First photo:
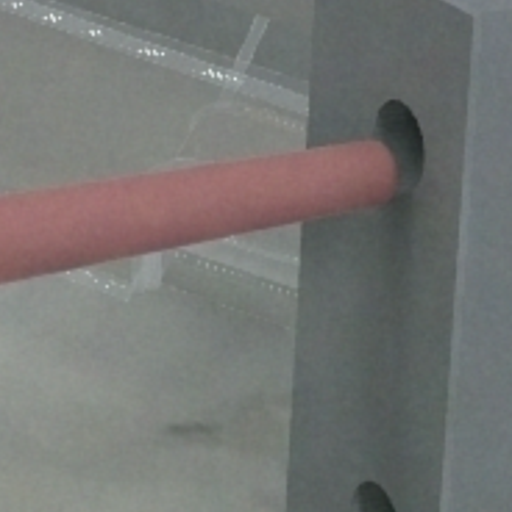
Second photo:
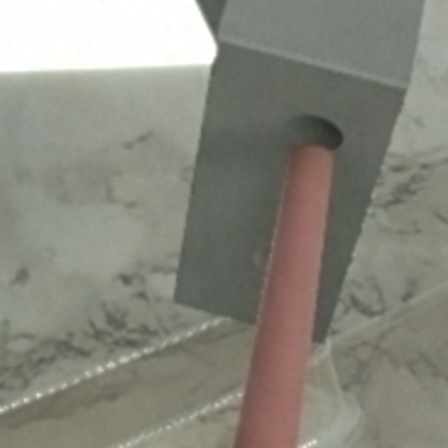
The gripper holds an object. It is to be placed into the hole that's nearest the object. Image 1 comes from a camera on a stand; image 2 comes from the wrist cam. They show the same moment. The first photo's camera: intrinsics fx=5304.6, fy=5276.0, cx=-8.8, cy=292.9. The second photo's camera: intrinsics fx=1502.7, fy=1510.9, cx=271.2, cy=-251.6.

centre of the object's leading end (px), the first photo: (384, 170)
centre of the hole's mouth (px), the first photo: (398, 146)
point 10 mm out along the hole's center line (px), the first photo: (277, 165)
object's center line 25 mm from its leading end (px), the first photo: (84, 223)
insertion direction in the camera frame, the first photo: [0.88, -0.14, 0.45]
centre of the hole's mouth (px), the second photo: (313, 133)
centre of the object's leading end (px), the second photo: (312, 151)
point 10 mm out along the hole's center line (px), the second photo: (295, 213)
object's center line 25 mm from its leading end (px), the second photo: (277, 371)
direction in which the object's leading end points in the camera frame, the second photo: [0.16, -0.66, 0.73]
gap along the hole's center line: 1 mm
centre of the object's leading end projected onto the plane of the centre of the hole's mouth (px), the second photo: (314, 141)
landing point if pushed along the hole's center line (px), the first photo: (400, 168)
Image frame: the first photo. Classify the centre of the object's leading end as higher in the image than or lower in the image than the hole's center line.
lower
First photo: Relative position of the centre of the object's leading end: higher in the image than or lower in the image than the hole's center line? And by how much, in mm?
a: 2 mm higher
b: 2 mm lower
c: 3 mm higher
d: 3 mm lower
b
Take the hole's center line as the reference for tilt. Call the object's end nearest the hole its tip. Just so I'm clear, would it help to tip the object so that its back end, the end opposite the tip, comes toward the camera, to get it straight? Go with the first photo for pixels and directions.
No
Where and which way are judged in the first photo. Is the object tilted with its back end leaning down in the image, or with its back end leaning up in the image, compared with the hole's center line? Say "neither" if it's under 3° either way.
neither
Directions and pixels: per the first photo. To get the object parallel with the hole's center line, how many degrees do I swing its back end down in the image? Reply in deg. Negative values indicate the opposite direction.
-1
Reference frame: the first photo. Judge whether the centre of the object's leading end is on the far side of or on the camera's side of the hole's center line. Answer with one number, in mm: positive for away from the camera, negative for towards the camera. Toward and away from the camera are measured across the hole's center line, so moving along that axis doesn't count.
0
